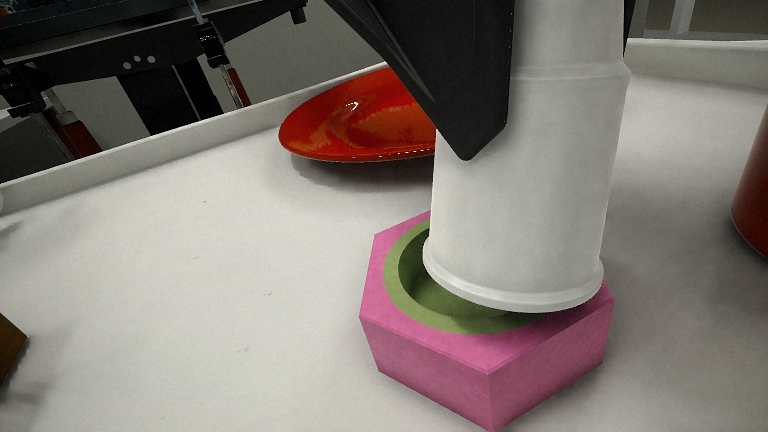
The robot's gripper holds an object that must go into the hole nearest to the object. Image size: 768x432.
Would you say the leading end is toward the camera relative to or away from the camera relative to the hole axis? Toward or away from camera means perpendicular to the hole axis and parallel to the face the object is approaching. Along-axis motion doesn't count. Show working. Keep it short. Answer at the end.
Leading end at [506, 260], hole at [470, 259]
Gap along the axis ≈ 8.5 mm
Pushed straight in, it lands at [507, 282]
Its miss has a component of 24.1 px toward the camera
Scale that way ≈ 2.3 px/mm
Offset = 24.1 / 2.3 = 10.5 mm
So: toward

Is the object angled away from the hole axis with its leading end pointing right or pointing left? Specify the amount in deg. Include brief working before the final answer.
Leading end at [506, 260]
50 mm back along its center line: [529, 62]
If it were straight, that would be at [500, 72]
The difference has a component of 34.4 px right
At about 5.12 px/mm, that's 34.4 / 5.12 = 6.7 mm
Its tail end leans asin(6.7 / 50) = 8° that way, so its leading end points left
So: left, 8 deg

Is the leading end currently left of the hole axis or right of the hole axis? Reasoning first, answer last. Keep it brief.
Leading end at [506, 260], hole at [470, 259]
Gap along the axis ≈ 8.5 mm
Pushed straight in, it lands at [507, 282]
Its miss has a component of 34.4 px right
Scale that way ≈ 3.44 px/mm
Offset = 34.4 / 3.44 = 10.0 mm
So: right

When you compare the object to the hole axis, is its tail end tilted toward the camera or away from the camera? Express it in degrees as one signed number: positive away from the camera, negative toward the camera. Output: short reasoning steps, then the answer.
If it were straight, the object would be seen about 48° from end-on
It's seen about 60° from end-on
Its tail end leans 60 - 48 = 12° away from the camera, so its leading end points toward the camera
So: 12

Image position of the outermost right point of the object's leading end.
[597, 267]

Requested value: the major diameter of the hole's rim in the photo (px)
155 px

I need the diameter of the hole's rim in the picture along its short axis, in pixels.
102 px

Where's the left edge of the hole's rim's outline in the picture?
[398, 262]

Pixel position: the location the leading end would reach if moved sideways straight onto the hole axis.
[468, 238]

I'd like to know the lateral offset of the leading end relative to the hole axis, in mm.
14.5 mm

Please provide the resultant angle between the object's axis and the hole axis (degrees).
14 deg
